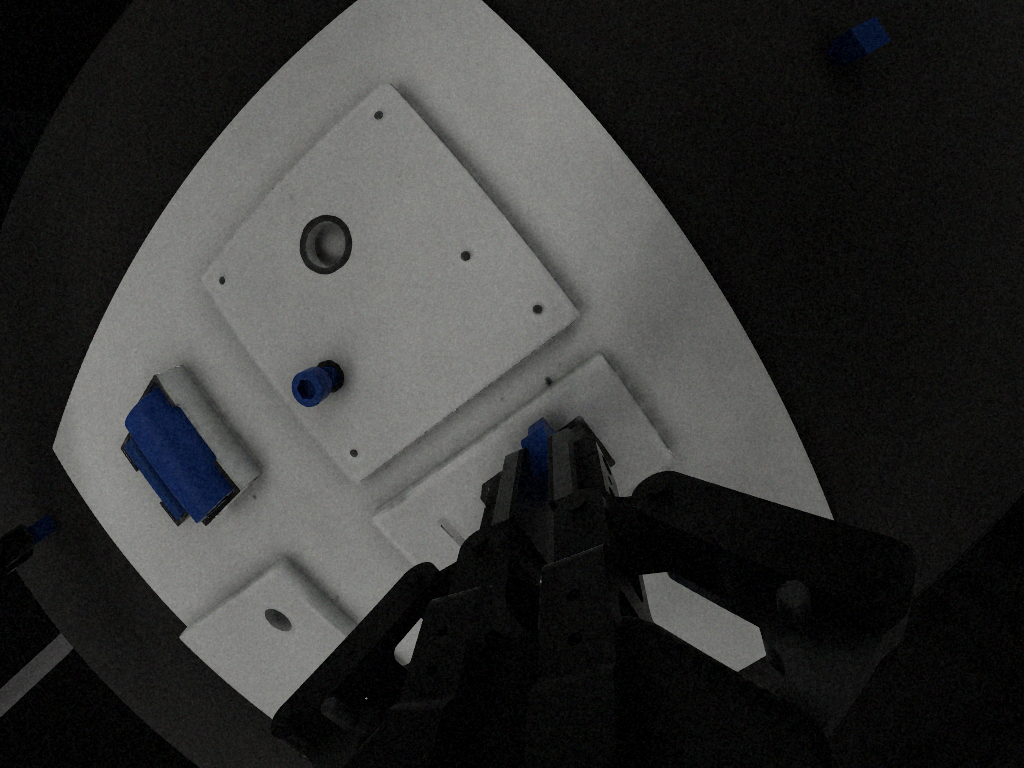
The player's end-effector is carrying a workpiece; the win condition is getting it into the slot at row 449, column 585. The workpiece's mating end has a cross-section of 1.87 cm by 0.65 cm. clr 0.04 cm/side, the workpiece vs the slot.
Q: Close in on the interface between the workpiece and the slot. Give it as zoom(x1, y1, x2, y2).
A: zoom(470, 340, 640, 510)
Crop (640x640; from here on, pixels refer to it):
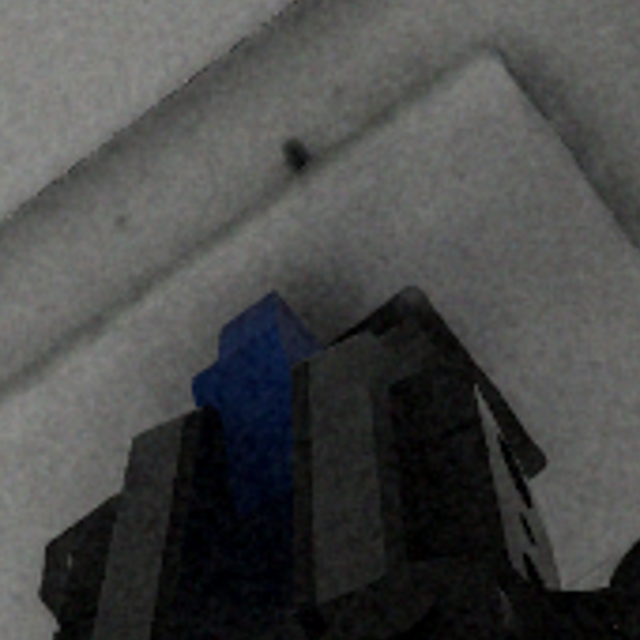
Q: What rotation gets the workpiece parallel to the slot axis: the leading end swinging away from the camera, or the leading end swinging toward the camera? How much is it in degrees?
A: away, 6°
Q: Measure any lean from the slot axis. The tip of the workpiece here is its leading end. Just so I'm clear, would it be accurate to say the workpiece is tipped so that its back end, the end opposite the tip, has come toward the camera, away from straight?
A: No
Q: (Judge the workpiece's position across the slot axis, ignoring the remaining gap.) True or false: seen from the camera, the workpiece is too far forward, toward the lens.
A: True
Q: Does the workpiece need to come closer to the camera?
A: No.
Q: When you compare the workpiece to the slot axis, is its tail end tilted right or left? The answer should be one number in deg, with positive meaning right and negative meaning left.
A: -1
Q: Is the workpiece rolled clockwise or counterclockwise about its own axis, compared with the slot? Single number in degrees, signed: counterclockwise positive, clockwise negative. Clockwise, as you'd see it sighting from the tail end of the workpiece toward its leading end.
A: 1
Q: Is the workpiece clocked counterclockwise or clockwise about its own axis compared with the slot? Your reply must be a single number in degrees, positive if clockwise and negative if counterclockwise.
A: -1
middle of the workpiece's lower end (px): (308, 378)
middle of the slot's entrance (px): (436, 410)
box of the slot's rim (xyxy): [346, 314, 522, 502]
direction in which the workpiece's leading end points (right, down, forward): [0.07, -0.38, 0.92]
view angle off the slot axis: 24°
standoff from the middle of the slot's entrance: 3.1 mm
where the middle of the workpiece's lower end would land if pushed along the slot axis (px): (307, 365)
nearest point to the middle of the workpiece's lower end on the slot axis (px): (439, 423)
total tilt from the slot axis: 7°
